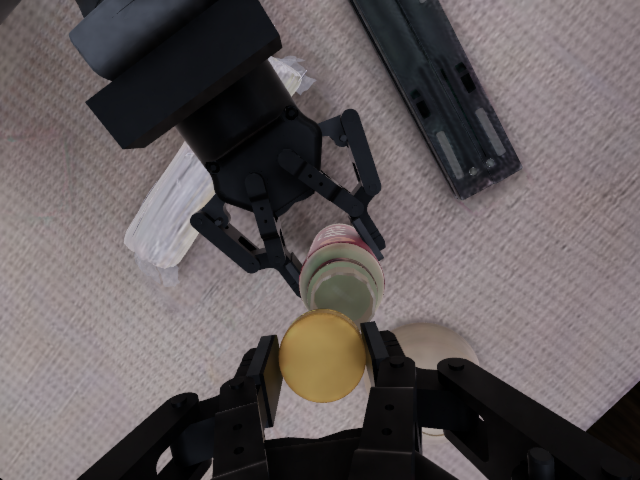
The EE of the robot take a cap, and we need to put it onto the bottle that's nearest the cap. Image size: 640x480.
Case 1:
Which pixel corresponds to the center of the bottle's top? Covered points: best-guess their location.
(342, 304)

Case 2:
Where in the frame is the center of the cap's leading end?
(323, 349)

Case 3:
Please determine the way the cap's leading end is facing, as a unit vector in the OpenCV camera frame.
[0.04, 0.10, 0.99]

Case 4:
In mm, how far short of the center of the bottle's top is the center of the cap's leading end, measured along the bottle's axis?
11.3 mm

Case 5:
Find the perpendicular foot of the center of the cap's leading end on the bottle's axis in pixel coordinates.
(343, 312)

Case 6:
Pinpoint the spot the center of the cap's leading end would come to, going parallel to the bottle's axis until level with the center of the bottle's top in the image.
(323, 340)

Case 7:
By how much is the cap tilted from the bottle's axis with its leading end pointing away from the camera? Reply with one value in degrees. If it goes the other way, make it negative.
14.2

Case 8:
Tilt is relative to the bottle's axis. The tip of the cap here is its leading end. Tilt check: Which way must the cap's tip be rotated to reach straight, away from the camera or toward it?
The tip must be rotated 14.2° toward the camera.

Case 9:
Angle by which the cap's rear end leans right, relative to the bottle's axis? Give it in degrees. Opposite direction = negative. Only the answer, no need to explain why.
0.0

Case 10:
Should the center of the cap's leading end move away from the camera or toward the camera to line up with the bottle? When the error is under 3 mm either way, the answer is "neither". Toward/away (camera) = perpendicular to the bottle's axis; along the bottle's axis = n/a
toward

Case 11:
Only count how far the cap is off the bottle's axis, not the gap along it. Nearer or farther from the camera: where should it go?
nearer
